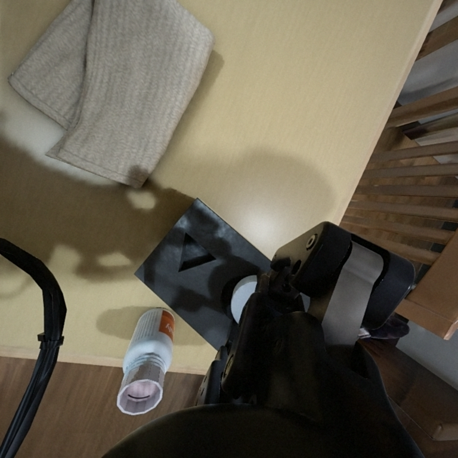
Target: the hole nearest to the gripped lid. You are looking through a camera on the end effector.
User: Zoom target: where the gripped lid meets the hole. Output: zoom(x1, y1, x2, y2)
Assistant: zoom(150, 240, 300, 390)
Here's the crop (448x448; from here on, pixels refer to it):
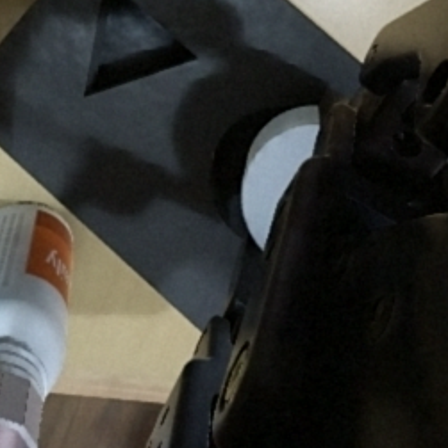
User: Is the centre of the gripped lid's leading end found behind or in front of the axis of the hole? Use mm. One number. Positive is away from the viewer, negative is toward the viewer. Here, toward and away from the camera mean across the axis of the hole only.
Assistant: -3.4
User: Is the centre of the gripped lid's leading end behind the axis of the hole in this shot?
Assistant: No
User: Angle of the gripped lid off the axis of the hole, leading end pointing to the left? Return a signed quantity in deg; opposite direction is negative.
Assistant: -2
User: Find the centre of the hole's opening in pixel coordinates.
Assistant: (282, 179)
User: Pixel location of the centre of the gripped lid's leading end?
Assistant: (316, 175)
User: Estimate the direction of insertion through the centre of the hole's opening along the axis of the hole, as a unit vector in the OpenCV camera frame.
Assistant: [0.08, -0.01, 1.00]
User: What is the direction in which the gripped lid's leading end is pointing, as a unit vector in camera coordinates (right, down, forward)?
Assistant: [0.12, -0.02, 0.99]
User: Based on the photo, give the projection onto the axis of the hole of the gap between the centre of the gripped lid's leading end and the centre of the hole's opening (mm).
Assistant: 6.7
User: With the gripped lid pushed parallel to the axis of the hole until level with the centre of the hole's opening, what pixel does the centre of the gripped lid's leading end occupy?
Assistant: (315, 167)
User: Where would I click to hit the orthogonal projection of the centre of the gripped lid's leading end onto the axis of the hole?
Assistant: (282, 189)
